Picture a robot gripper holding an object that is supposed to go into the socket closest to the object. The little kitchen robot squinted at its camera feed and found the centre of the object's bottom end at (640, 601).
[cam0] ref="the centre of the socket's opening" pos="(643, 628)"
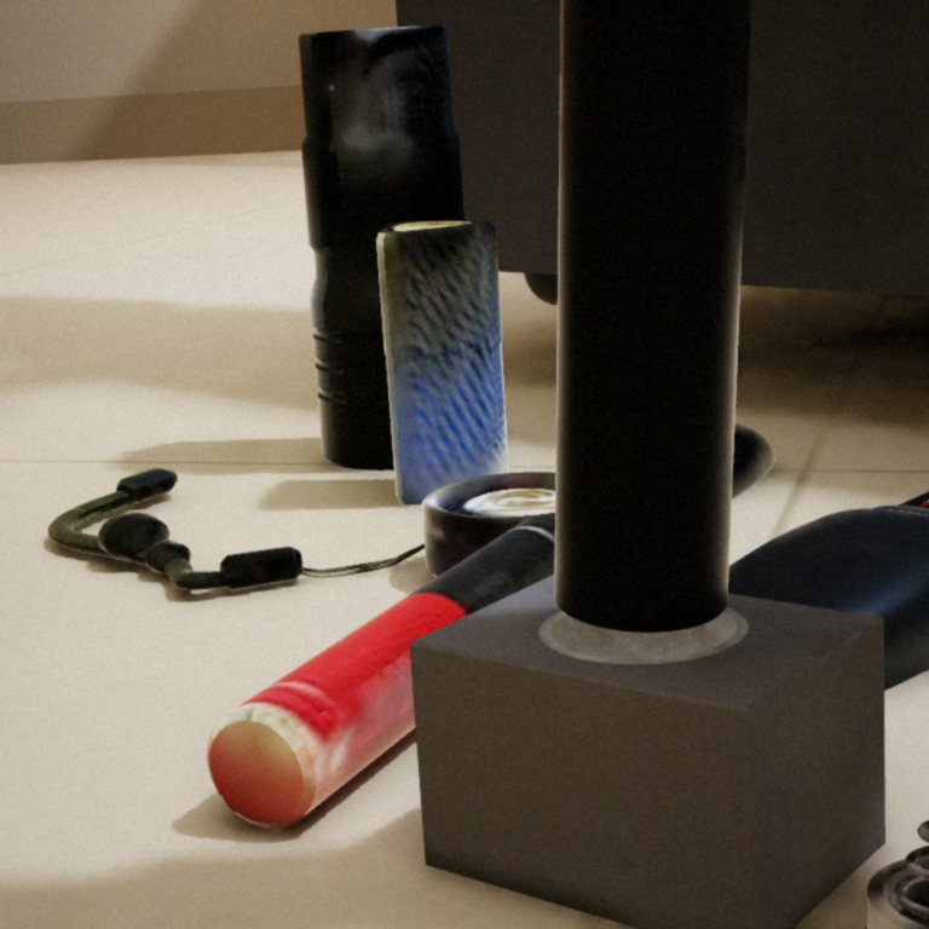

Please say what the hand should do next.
Swing the object's upper end 4 degrees left and 3 degrees farther from the camera, pivoting on its bottom. Then slide it straight in.
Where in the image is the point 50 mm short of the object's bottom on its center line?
(648, 293)
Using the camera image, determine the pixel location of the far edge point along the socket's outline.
(641, 599)
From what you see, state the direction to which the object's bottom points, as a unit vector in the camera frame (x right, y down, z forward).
[0.00, 0.96, 0.28]
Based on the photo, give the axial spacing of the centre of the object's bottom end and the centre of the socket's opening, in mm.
4 mm
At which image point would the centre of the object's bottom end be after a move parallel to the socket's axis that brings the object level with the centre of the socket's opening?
(641, 627)
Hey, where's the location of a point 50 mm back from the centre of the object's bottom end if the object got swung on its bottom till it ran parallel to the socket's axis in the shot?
(627, 291)
